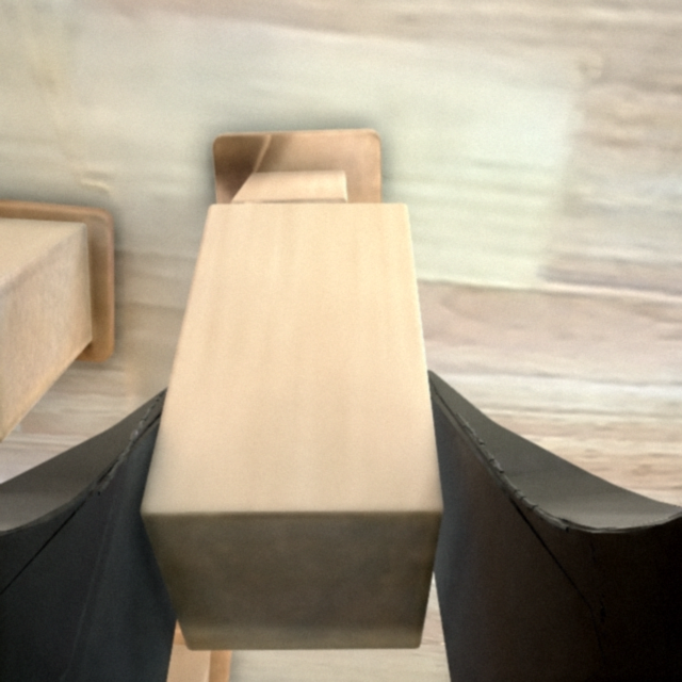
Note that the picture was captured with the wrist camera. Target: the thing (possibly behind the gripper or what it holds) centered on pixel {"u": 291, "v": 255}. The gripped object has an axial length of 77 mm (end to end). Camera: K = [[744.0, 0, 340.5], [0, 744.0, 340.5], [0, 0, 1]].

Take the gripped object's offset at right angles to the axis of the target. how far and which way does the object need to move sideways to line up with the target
6.7 mm left
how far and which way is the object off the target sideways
6.7 mm right
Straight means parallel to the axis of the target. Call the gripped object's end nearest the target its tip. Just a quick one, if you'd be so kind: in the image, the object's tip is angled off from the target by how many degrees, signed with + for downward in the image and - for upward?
-22°
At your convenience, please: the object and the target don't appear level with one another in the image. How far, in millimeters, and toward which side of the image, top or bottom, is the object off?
Toward the top, 1.7 mm
